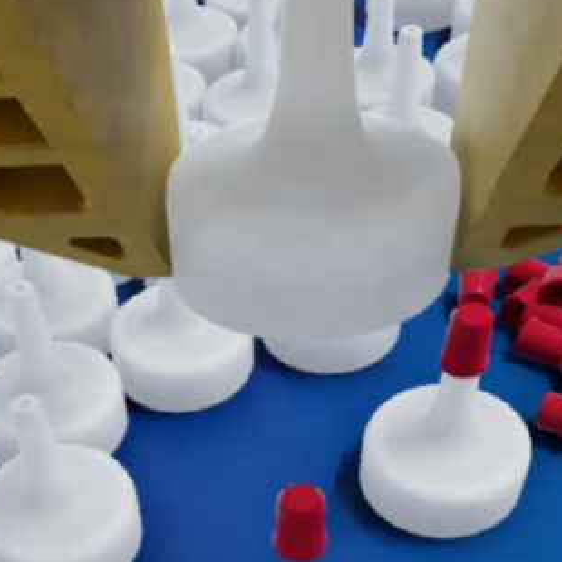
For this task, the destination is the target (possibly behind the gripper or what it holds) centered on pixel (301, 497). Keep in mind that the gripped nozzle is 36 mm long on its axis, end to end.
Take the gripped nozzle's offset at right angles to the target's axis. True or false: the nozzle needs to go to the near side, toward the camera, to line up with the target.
True
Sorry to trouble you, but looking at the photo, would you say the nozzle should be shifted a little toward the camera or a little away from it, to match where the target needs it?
toward
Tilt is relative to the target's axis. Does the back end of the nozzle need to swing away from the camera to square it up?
No
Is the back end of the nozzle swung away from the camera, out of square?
Yes
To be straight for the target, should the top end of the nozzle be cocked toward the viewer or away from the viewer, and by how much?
Toward the viewer, 8°
